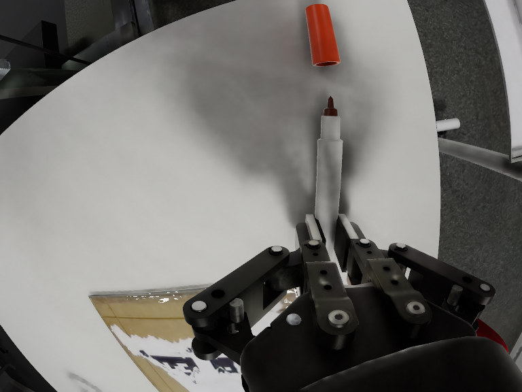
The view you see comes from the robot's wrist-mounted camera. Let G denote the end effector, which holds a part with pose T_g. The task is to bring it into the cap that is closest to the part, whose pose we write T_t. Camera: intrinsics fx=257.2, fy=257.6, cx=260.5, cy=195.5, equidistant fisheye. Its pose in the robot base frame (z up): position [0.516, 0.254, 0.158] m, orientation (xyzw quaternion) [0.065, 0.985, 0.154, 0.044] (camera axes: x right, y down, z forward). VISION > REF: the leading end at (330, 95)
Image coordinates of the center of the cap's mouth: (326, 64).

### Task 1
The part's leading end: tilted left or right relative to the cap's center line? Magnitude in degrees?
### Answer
7 degrees right
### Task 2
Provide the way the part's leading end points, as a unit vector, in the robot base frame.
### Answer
[-0.12, -0.99, 0.00]
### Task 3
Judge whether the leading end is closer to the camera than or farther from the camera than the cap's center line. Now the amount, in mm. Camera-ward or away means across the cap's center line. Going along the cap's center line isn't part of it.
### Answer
Hard to tell from this view: probably between 9.0 mm closer and 6.0 mm farther. I'd look again from closer, or from another side.
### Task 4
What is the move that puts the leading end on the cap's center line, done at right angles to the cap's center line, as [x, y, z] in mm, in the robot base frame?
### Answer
[0.1, 0.0, 1.8]
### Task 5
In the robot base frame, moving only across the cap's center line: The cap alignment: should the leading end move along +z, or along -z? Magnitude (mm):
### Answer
Can't tell exactly from this view: somewhere between 1.0 mm -z and 9.0 mm +z. A closer look or another angle would help.
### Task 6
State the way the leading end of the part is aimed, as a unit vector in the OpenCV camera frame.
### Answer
[-0.02, -0.95, -0.30]
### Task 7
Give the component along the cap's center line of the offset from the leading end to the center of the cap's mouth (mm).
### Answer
18.9
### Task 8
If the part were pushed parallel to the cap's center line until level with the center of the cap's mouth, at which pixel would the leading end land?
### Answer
(326, 64)
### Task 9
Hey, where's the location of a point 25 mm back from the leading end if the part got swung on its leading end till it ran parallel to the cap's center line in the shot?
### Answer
(335, 137)
